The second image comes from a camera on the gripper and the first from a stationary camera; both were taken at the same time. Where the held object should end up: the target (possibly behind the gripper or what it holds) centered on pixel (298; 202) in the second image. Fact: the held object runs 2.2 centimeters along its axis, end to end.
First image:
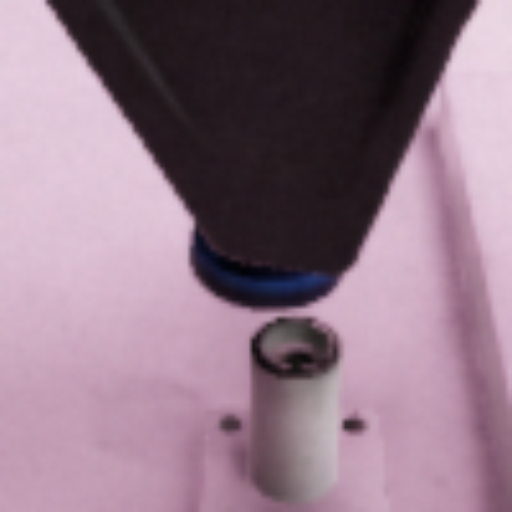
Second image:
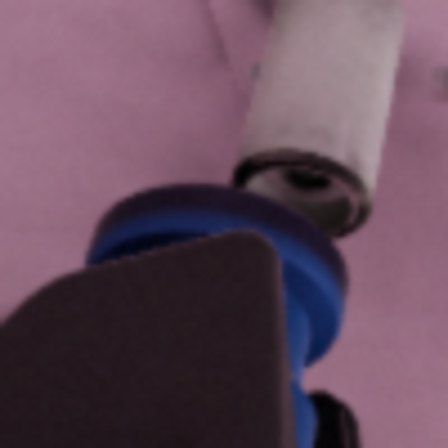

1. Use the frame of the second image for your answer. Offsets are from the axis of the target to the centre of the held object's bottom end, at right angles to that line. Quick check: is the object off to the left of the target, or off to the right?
It's off to the left.

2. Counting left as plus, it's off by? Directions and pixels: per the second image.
3.5 mm

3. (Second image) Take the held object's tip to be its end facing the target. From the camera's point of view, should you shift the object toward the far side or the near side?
The far side
